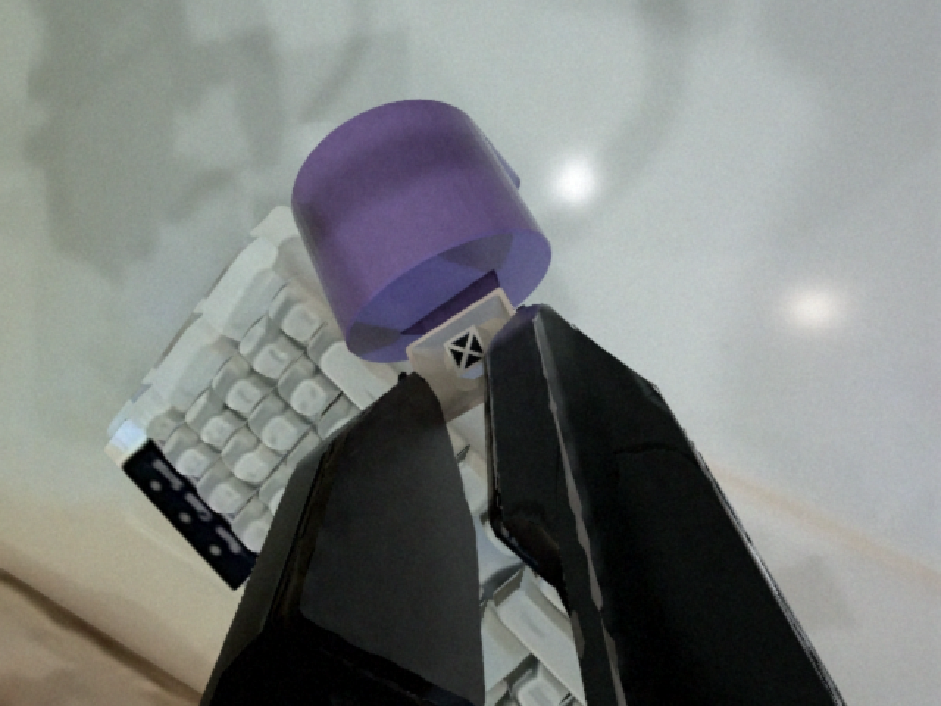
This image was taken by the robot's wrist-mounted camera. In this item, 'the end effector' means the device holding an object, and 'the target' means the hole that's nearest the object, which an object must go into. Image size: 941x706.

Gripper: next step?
Swing the object's tail end 2° to the right, pivoting on its leading end. Shift the object 2.9 mm away from the viewer. Then slide it straight in.
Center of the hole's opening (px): (454, 307)
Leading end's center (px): (460, 322)
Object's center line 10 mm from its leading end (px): (480, 365)
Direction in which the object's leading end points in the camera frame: [-0.40, -0.86, 0.32]
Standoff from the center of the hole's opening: 4.8 mm
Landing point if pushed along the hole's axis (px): (450, 303)
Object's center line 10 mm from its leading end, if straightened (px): (481, 364)
